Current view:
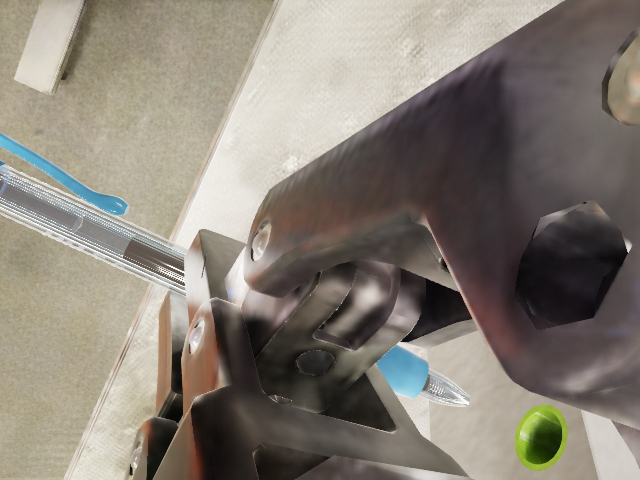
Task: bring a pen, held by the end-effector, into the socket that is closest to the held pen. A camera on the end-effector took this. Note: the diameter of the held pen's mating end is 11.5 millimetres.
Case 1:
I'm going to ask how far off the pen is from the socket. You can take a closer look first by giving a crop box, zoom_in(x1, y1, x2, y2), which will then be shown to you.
zoom_in(310, 160, 630, 480)
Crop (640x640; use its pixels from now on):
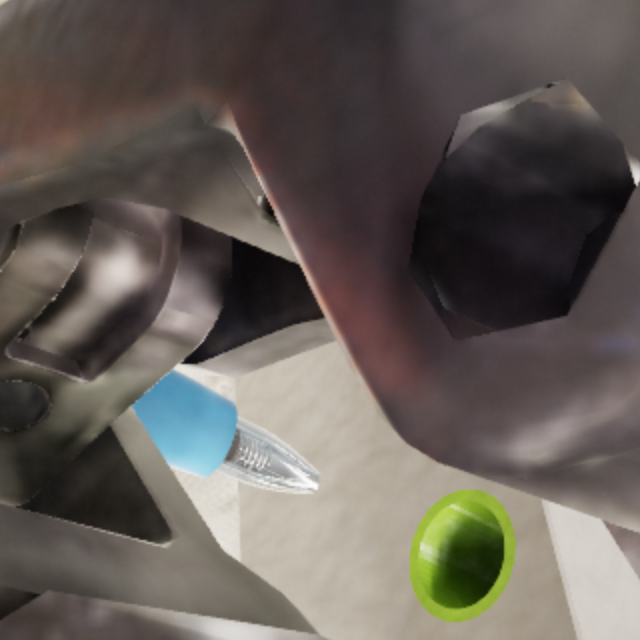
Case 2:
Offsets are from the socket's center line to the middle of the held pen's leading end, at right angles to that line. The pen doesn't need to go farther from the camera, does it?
No, it doesn't.
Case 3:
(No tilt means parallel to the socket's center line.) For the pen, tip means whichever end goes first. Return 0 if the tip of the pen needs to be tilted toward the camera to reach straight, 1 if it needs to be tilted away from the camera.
1
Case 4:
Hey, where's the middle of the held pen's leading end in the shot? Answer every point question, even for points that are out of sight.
(313, 482)
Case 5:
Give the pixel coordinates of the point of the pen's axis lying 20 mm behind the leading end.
(165, 414)
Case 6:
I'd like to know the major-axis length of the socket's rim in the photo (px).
110 px
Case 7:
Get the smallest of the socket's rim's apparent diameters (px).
84 px
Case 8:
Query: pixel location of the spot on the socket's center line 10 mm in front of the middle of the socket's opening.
(399, 524)
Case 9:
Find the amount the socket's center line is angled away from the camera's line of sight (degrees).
46°
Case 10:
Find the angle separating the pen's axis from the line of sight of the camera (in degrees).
61°
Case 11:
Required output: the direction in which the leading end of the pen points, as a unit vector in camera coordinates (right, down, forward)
[0.89, 0.43, 0.15]
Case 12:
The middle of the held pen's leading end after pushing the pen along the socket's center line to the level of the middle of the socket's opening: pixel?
(449, 549)
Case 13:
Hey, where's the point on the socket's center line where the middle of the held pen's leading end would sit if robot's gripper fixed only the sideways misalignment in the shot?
(322, 486)
